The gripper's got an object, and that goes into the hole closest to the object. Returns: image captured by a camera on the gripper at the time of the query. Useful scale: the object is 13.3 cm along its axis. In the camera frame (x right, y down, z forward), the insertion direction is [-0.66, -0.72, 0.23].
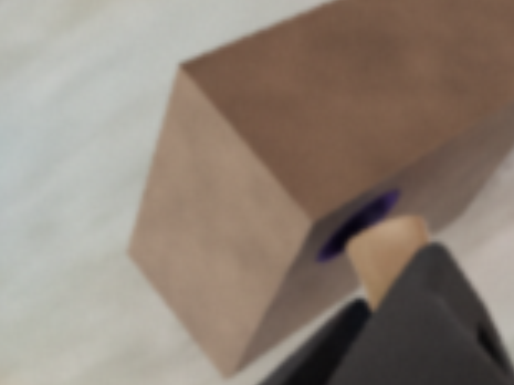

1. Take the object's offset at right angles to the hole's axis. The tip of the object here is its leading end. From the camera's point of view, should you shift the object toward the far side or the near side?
The far side
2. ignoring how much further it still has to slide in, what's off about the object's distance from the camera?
it's too close
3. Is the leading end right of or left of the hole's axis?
Right
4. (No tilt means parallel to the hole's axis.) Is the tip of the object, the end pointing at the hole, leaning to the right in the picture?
Yes
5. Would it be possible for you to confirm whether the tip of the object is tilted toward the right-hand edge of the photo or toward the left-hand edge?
It is tilted toward the right-hand edge.
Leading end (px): (385, 232)
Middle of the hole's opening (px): (359, 226)
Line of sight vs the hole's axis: 78°
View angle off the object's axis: 76°
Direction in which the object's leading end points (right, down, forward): [-0.36, -0.88, 0.32]
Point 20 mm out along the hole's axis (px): (445, 326)
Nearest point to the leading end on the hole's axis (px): (379, 250)
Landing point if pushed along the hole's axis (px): (363, 207)
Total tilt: 20°
